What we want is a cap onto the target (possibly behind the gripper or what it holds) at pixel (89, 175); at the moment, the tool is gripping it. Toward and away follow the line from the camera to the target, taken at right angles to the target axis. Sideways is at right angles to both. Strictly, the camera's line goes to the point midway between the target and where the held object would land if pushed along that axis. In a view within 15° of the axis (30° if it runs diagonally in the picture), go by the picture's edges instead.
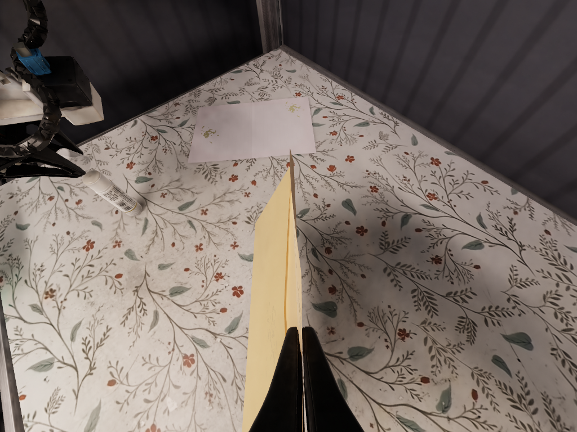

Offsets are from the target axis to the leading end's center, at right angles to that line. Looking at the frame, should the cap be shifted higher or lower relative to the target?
Lower
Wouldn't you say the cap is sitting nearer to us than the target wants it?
No
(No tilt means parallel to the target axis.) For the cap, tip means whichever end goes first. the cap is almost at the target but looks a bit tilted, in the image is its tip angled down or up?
its tip is angled up.
